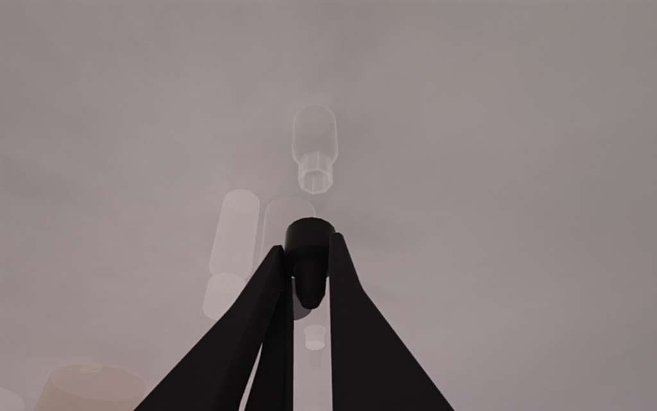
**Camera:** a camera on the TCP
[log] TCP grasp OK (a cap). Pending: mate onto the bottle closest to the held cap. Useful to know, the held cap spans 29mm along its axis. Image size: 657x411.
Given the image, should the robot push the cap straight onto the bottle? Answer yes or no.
No. Tilt the cap's back end 3° away from the camera, pivoting on its leading end. Move the cap 1.8 mm right and 4.7 mm towards the camera. Then guide it straight on.

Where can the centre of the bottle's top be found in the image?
(315, 181)

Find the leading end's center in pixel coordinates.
(311, 235)

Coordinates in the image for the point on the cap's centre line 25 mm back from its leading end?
(309, 293)

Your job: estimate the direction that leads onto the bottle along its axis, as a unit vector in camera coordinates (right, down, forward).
[-0.03, -0.69, 0.72]

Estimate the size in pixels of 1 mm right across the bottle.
2.5

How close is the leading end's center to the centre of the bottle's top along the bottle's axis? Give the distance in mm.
24.4 mm

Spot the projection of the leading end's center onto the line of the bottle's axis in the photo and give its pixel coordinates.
(316, 226)

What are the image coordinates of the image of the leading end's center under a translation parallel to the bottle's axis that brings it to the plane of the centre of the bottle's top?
(310, 190)
